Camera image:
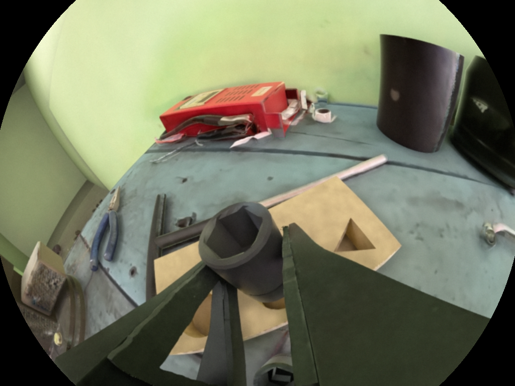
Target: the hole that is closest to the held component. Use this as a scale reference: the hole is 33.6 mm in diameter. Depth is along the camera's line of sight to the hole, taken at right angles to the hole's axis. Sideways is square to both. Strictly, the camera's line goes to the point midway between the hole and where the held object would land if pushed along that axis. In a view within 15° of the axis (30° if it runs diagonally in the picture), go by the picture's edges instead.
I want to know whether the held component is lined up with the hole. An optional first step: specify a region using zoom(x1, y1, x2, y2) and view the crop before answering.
zoom(200, 220, 360, 380)
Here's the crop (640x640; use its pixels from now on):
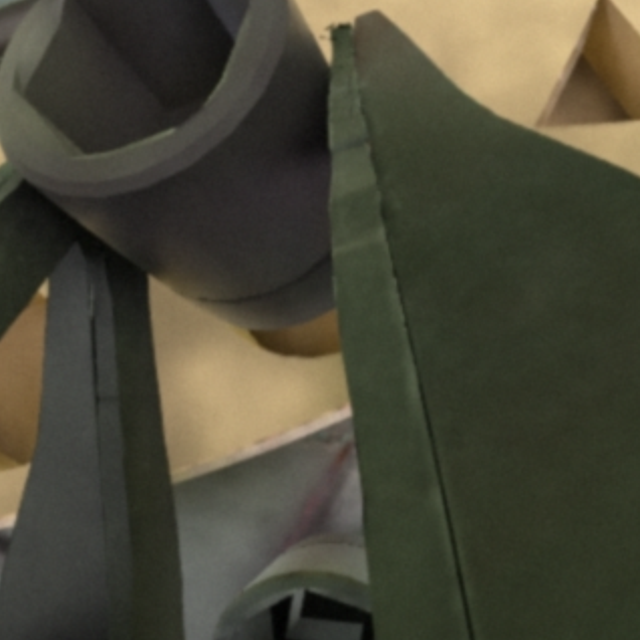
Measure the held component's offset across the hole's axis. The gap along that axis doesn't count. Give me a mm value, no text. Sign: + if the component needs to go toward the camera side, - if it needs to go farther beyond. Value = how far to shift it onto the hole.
-1
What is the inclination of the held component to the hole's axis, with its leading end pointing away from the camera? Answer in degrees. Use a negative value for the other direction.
-12
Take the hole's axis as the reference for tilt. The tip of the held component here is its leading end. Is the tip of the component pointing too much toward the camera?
Yes
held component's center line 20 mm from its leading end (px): (211, 145)
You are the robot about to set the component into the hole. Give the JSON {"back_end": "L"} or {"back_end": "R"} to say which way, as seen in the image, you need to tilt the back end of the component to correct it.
{"back_end": "R"}
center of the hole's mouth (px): (308, 248)
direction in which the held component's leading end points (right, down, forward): [0.39, 0.72, 0.58]
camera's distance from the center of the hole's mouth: 11.3 cm
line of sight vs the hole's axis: 16°
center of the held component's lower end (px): (278, 222)
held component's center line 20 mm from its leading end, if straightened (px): (243, 167)
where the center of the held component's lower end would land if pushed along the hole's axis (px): (304, 261)
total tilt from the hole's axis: 13°
